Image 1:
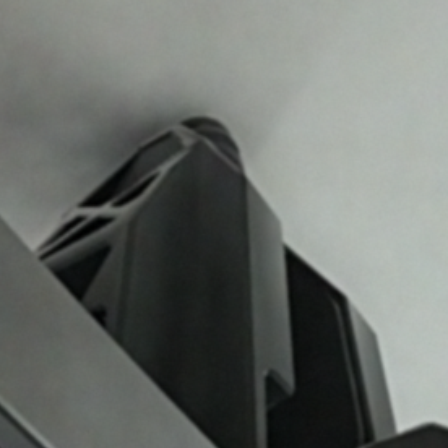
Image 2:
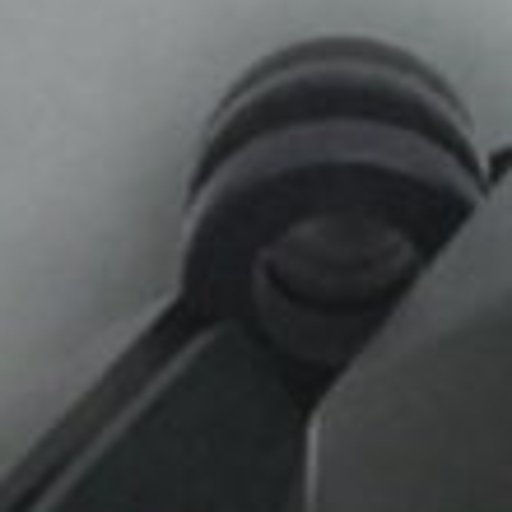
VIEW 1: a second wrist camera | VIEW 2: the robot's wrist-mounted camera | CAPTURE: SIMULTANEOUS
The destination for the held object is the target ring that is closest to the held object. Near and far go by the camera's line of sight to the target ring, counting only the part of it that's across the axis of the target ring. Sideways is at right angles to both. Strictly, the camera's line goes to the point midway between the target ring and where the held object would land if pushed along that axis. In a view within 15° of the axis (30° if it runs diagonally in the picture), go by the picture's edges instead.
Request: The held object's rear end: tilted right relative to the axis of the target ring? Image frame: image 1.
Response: no
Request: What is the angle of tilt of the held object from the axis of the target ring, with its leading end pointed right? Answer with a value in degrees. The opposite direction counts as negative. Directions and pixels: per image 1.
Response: 14
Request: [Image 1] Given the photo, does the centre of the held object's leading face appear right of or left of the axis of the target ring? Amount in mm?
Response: 0.0 mm
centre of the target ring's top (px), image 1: (205,164)
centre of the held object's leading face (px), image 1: (208,171)
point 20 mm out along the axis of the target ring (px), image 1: (241,248)
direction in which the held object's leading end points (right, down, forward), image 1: [0.08, -0.41, 0.91]
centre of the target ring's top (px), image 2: (339,224)
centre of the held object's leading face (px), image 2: (339,245)
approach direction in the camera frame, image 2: [0.00, -0.20, 0.98]
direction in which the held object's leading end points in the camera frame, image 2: [-0.04, -0.43, 0.90]
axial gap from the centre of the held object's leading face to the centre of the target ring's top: 1.7 mm
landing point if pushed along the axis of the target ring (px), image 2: (341,224)
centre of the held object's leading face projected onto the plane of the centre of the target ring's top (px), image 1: (205,164)
